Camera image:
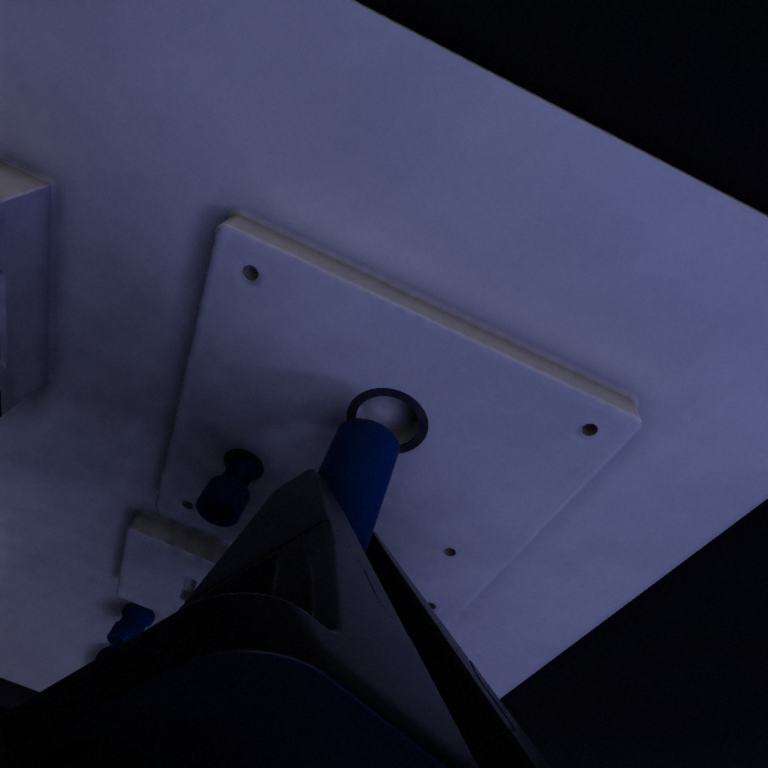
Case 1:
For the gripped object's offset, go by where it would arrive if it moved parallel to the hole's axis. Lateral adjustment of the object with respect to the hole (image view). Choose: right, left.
Right

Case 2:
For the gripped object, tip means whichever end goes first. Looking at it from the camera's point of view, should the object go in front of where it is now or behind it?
behind

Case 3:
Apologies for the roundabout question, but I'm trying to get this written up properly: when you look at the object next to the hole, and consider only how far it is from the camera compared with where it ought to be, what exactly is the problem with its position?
It's too close to the camera

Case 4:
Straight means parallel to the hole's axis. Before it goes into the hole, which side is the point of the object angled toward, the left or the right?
It's angled toward the right.

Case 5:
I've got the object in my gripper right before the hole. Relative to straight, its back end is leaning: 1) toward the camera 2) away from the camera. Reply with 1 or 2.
2

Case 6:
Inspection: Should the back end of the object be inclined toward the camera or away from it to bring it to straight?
The back end should be inclined 8° toward the camera.

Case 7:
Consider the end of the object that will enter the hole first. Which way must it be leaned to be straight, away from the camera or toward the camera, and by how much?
Away from the camera, 8°
